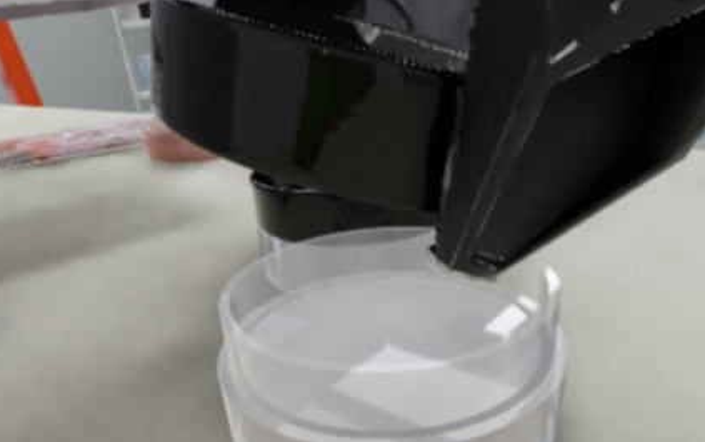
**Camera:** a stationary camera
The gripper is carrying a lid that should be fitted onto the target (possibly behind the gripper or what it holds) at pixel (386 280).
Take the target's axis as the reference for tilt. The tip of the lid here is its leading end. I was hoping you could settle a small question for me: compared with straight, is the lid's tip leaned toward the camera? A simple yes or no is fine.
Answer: No
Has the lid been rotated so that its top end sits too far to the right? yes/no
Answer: yes
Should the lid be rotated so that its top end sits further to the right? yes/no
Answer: no
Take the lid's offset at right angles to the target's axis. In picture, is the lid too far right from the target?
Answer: No
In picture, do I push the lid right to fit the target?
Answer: Yes
